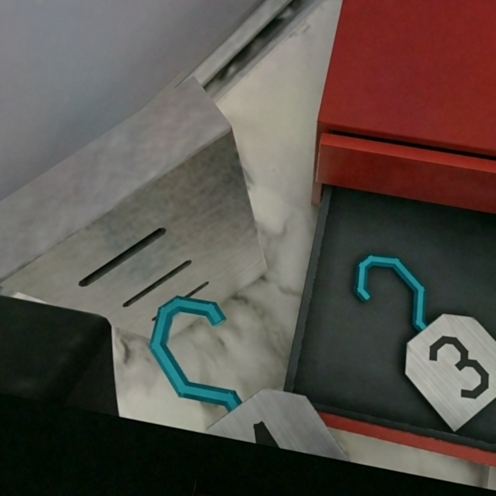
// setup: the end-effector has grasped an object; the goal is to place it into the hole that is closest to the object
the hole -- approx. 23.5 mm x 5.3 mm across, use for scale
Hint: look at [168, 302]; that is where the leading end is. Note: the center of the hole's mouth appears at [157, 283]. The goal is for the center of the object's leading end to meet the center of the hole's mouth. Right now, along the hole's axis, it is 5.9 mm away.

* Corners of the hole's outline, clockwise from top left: [120, 305], [189, 258], [193, 262], [125, 308]
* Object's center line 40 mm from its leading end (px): [245, 423]
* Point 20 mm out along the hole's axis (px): [194, 341]
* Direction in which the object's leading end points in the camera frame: [-0.56, -0.77, 0.30]
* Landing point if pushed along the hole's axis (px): [157, 285]
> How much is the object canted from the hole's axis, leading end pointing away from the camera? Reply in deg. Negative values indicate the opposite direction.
+3
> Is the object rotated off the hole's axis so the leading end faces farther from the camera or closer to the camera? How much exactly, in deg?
Farther, 3°
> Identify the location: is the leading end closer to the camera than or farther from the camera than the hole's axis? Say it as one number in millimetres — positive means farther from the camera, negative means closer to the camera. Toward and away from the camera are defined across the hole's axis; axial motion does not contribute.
+1.6
